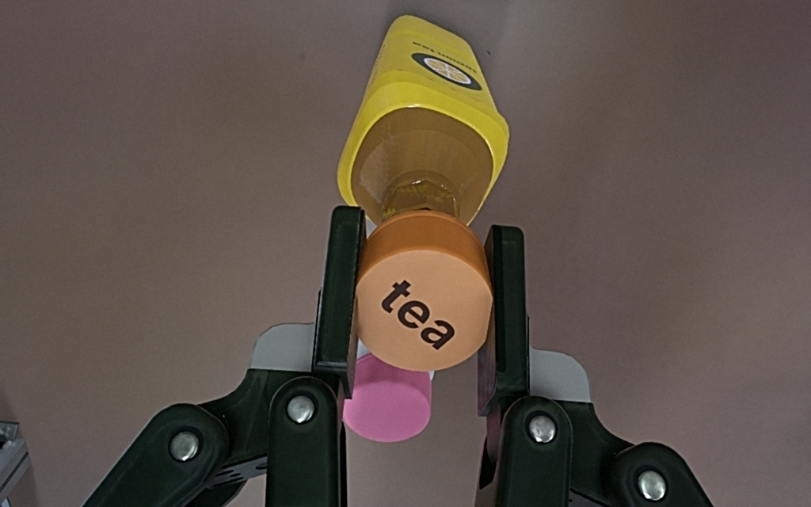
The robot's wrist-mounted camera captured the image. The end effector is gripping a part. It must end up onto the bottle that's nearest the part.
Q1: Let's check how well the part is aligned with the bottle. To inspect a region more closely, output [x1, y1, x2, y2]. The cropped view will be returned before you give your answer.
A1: [260, 30, 570, 340]
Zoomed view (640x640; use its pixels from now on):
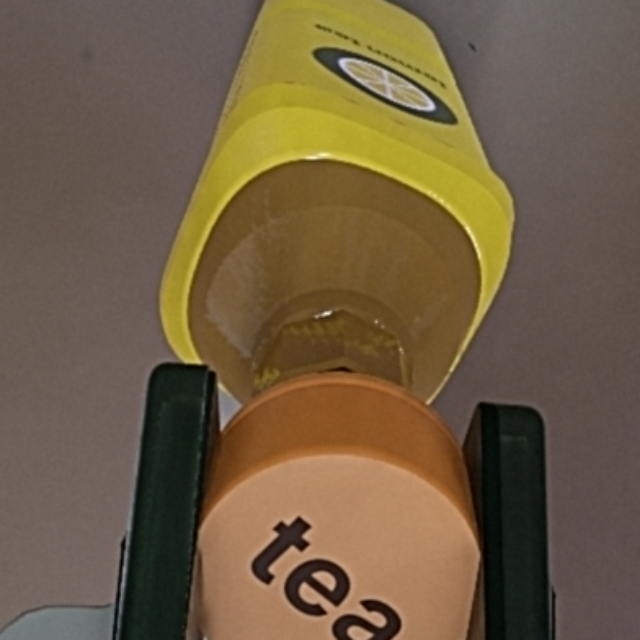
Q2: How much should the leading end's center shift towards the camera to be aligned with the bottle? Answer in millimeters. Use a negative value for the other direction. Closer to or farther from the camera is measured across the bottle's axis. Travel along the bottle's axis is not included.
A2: -13.0
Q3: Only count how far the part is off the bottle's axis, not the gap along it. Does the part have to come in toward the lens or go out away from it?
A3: out
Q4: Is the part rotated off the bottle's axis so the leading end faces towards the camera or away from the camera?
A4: Away
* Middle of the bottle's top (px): (333, 433)
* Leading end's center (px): (336, 490)
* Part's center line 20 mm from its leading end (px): (334, 583)
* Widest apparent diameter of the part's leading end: 263 px
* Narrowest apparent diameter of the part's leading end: 232 px
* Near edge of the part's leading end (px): (335, 367)
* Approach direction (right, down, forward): [0.02, -0.53, 0.85]
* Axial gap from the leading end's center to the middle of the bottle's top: 35.2 mm
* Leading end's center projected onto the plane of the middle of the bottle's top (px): (334, 356)
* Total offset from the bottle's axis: 13.0 mm
